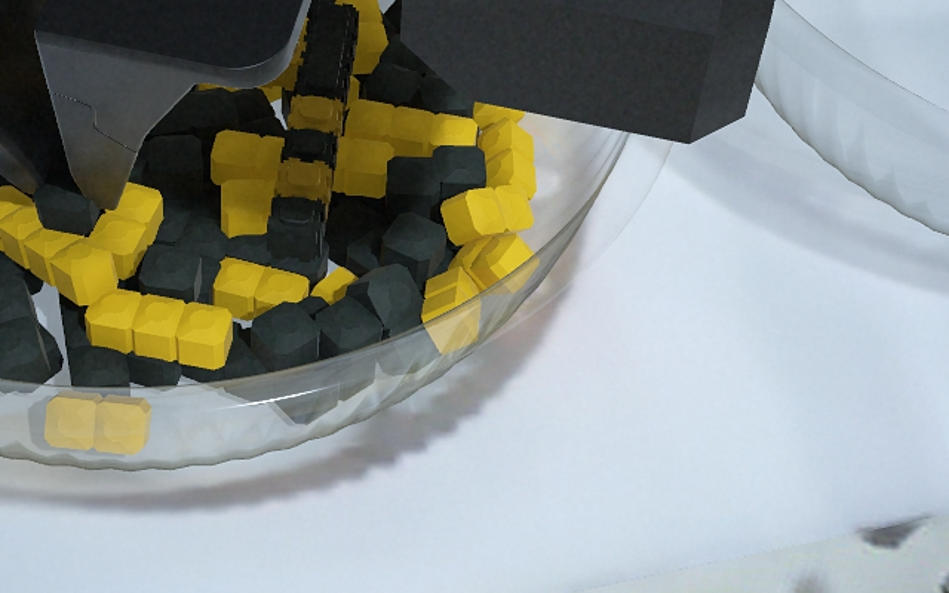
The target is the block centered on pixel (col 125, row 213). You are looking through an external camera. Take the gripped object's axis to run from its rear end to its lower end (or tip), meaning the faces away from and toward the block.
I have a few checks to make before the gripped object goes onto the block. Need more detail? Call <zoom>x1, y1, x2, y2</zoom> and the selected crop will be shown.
<zoom>0, 60, 280, 340</zoom>
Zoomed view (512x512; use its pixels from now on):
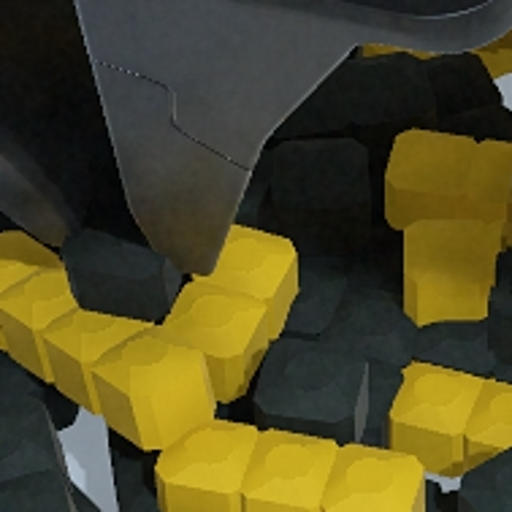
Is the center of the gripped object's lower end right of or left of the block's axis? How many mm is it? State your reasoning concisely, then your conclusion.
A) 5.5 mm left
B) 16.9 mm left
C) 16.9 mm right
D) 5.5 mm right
Lower end at (156, 202), block at (228, 282)
Gap along the axis ≈ 7.9 mm
Pushed straight on, it lands at (161, 267)
Its miss has a component of 65.6 px left
Scale that way ≈ 11.95 px/mm
Offset = 65.6 / 11.95 = 5.5 mm
Final answer: A
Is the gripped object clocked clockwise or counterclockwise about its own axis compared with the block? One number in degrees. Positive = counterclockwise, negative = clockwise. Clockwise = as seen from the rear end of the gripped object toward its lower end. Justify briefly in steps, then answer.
Across its lower end, its midline runs from (106, 193) to (205, 211)
Matched to the block, that would run from (108, 189) to (203, 216)
So it's rolled about 6° counterclockwise
Final answer: 6
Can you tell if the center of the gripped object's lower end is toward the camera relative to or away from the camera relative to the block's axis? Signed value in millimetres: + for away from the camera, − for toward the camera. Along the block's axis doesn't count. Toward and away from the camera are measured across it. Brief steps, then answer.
Lower end at (156, 202), block at (228, 282)
Gap along the axis ≈ 7.9 mm
Pushed straight on, it lands at (161, 267)
Its miss has a component of 19.8 px away from the camera
Scale that way ≈ 8.69 px/mm
Offset = 19.8 / 8.69 = 2.3 mm
Final answer: 2.3
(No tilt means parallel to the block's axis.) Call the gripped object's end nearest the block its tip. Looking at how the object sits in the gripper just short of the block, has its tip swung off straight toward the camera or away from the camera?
Its tip has swung 9° away from the camera.
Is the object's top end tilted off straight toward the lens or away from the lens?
Toward the lens, 9 degrees.
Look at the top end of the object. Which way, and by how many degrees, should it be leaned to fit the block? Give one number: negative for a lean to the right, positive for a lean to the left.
-4°
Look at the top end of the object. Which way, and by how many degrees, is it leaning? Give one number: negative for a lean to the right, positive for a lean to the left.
+4°
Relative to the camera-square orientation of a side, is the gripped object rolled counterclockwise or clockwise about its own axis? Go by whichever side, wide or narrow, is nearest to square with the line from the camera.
clockwise
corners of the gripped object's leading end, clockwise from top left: (145, 83), (242, 101), (166, 326), (66, 307)
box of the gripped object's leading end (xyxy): [66, 83, 242, 326]
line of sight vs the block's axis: 42°
